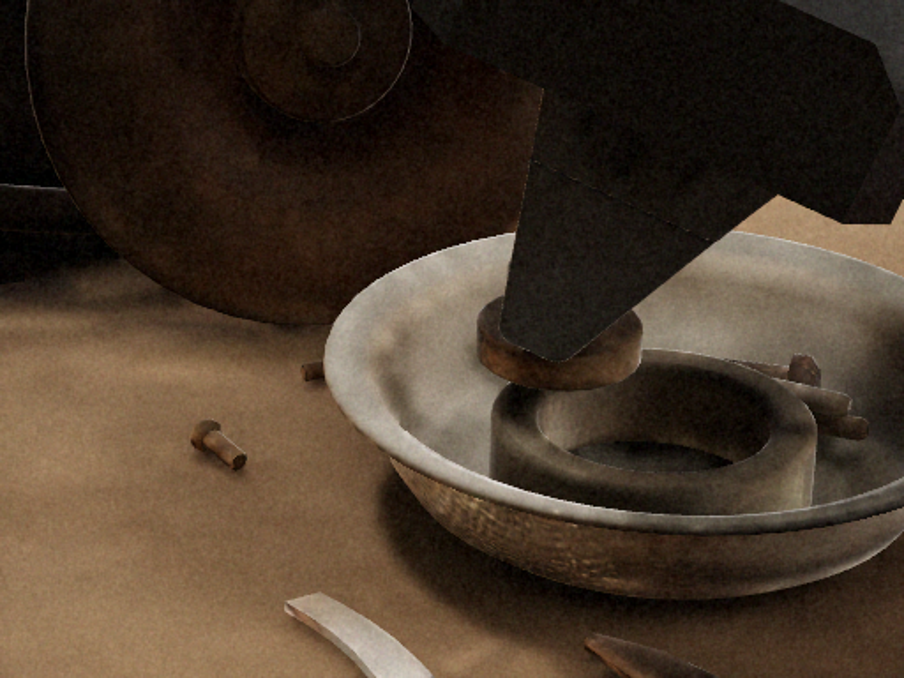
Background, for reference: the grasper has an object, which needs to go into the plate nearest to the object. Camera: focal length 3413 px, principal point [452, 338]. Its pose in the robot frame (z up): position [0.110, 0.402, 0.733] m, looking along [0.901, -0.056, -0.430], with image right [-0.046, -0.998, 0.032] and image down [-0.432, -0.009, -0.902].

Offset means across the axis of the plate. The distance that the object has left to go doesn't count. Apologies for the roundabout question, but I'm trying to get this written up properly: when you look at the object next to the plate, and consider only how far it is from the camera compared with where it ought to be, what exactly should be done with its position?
Move it farther from the camera
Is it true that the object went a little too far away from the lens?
No
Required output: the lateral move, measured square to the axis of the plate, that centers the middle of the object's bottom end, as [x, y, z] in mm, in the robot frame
[1.7, -17.1, 0.0]
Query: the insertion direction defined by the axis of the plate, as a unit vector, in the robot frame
[0.00, 0.00, -1.00]
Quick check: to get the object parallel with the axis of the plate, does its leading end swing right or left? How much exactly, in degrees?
0 degrees
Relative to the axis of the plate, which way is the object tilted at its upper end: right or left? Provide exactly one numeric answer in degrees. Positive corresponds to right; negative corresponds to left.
0
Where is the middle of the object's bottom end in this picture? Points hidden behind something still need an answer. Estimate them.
[558, 356]
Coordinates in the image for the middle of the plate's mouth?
[669, 359]
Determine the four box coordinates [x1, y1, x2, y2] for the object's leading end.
[475, 320, 640, 393]
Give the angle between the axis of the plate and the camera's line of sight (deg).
64 degrees
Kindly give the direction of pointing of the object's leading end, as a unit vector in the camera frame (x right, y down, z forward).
[-0.04, 0.90, 0.43]
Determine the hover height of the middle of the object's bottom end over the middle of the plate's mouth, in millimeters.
1.2 mm
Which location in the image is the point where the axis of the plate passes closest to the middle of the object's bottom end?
[669, 352]
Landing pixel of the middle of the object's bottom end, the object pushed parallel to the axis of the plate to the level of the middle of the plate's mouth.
[557, 363]
